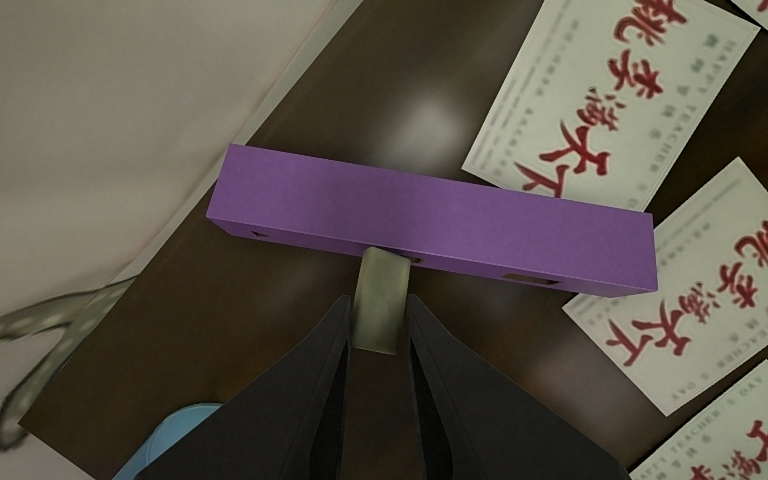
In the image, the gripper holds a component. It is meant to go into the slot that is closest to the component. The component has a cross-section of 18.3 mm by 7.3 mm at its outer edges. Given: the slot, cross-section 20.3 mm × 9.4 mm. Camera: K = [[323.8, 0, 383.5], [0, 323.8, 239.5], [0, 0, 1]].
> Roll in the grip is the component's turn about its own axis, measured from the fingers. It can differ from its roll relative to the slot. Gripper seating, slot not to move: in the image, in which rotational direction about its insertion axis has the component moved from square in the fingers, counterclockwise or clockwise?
Clockwise
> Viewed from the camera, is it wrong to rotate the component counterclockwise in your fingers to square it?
No
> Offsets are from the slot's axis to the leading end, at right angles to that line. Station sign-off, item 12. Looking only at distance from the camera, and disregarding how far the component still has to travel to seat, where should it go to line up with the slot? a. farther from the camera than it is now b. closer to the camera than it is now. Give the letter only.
a
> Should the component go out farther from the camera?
Yes
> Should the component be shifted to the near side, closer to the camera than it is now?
No
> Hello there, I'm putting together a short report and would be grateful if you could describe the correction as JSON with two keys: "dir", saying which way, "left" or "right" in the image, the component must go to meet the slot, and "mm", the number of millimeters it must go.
{"dir": "right", "mm": 3}
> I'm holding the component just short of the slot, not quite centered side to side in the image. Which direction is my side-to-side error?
Leftward.
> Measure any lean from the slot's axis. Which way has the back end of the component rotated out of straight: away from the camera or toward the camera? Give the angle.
Toward the camera, 6°
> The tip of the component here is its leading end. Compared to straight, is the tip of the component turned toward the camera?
No
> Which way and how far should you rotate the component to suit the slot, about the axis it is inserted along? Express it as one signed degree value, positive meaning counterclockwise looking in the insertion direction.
+24°
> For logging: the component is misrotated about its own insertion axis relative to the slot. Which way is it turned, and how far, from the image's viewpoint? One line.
clockwise 24 degrees
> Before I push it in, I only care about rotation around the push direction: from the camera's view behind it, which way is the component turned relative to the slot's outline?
Clockwise
